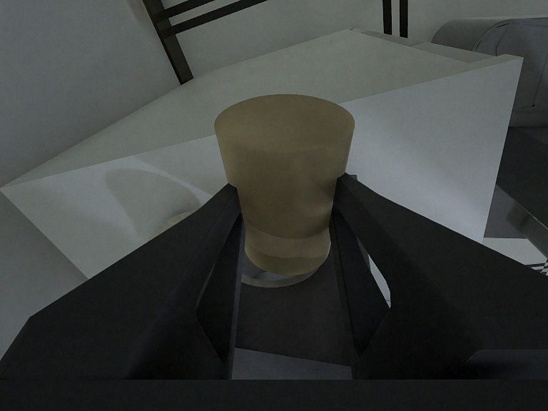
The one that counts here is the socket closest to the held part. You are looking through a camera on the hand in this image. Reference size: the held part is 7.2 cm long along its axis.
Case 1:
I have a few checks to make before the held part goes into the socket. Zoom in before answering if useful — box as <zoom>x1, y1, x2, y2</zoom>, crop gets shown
<zoom>160, 80, 440, 360</zoom>
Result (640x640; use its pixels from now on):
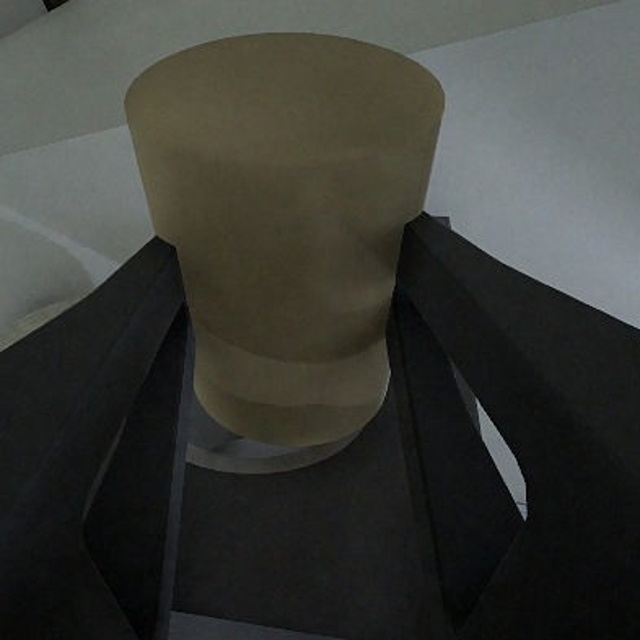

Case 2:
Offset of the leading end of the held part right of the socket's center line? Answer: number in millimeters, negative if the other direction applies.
8.5

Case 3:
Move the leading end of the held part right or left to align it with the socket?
left

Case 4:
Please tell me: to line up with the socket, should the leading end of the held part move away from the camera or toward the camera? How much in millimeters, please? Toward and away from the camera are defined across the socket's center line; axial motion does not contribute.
away, 4.7 mm

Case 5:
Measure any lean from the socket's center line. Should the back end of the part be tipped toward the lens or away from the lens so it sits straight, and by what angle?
Away from the lens, 13°

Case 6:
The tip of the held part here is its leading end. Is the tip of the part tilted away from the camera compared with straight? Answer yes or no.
yes

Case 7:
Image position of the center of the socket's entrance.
(253, 397)

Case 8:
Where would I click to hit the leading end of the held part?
(289, 379)

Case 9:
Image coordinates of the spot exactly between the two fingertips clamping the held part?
(286, 237)

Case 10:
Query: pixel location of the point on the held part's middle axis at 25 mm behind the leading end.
(288, 307)

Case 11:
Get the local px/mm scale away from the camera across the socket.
3.0

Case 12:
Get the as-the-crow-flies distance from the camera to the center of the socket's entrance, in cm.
14.6 cm

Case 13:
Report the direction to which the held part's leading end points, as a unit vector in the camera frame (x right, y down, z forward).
[0.04, 0.67, 0.75]

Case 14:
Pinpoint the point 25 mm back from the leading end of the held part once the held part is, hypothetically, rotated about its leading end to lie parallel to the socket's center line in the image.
(286, 287)

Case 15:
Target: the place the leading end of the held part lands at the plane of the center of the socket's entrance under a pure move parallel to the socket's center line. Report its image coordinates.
(290, 409)
